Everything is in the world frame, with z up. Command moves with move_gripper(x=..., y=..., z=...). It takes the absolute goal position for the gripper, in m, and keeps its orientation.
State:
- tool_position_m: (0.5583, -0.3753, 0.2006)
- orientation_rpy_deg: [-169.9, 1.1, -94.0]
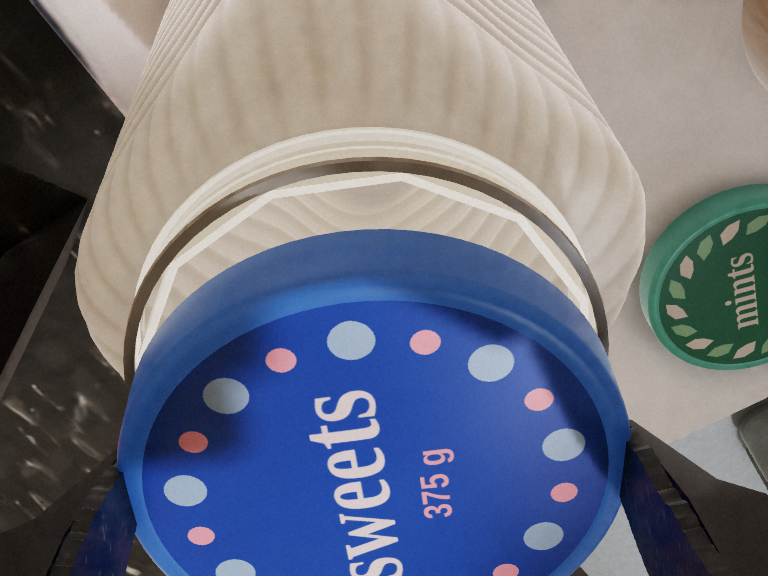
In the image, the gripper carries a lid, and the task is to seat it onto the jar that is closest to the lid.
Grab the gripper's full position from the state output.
(0.5583, -0.3753, 0.2006)
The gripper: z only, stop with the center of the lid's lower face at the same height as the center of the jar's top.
move_gripper(x=0.5583, y=-0.3753, z=0.1979)
